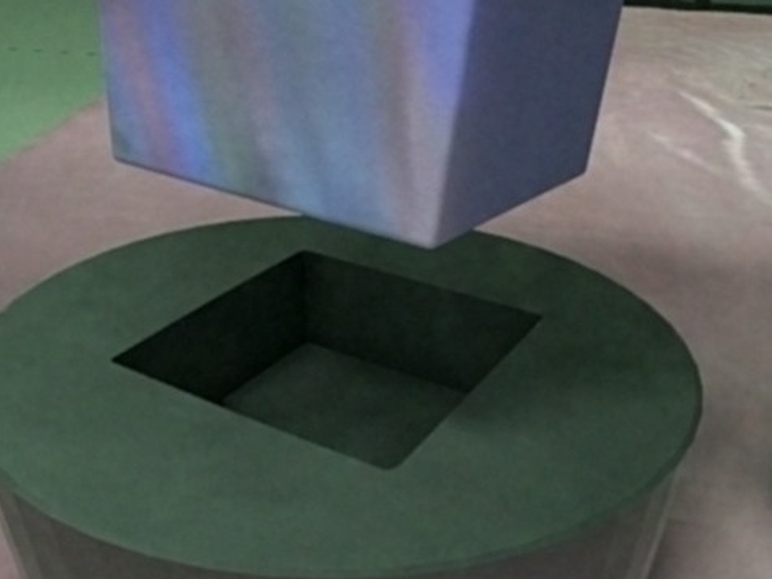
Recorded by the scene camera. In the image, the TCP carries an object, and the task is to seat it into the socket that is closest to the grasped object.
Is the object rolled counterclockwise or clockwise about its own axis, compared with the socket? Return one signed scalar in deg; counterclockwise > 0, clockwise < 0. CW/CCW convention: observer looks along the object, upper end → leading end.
0

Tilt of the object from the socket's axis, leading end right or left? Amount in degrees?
3° left

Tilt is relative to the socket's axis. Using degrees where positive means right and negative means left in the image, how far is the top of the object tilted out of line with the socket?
3°

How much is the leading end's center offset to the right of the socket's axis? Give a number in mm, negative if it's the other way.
5.8

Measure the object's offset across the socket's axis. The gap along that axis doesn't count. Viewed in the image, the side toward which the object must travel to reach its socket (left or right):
Left

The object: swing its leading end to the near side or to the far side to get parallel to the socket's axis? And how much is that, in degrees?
4° to the far side

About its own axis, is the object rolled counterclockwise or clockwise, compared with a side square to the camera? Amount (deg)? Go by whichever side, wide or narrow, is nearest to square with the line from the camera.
31° clockwise

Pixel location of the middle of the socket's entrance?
[338, 338]

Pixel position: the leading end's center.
[366, 170]

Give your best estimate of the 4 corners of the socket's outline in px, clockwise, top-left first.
[94, 361], [303, 249], [555, 318], [390, 471]

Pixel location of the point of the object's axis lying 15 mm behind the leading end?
[371, 78]

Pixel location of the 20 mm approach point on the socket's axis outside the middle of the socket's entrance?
[337, 246]

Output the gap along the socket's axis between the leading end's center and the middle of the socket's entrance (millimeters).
34.5

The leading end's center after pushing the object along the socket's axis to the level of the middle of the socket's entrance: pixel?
[364, 339]
